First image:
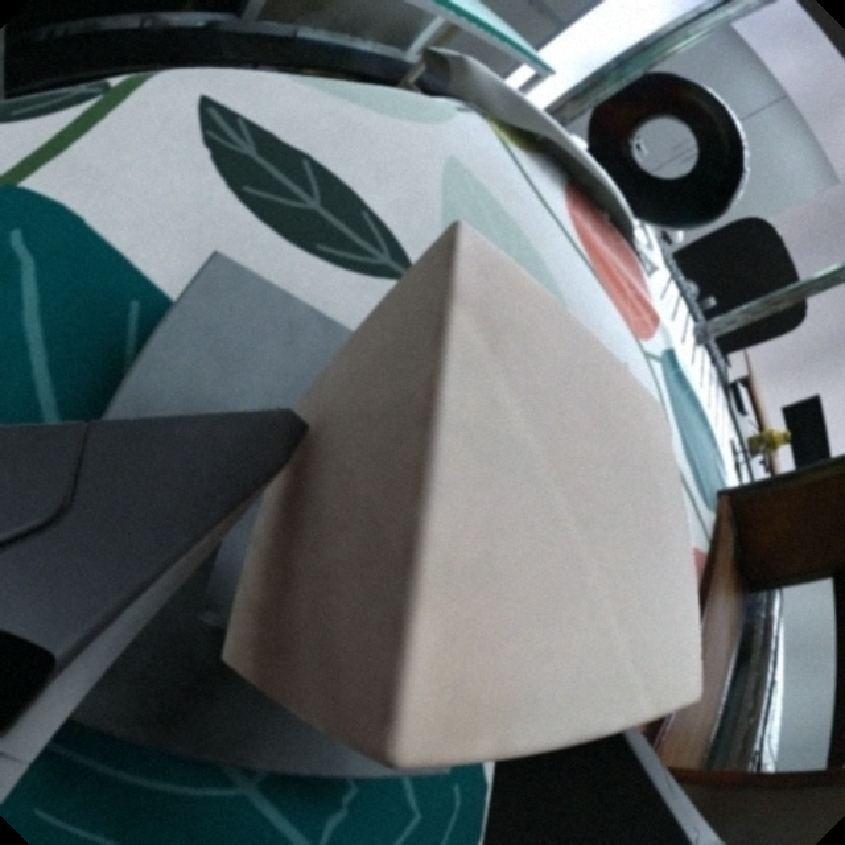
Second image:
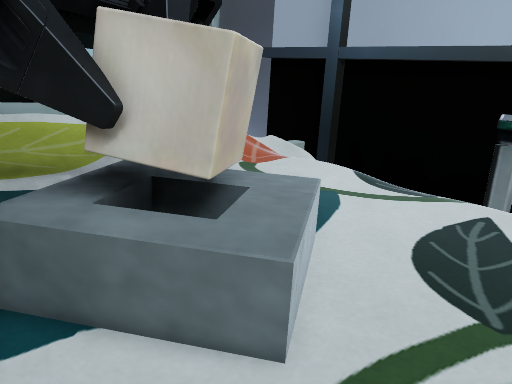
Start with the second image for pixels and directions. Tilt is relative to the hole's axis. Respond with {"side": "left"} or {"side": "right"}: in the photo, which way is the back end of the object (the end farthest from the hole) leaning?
{"side": "right"}
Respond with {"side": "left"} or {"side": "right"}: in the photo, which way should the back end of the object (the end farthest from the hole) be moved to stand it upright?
{"side": "left"}
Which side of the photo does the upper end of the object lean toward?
The right.
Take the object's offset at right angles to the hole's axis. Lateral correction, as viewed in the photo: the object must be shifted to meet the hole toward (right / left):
Right
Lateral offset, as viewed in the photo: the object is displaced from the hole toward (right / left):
Left
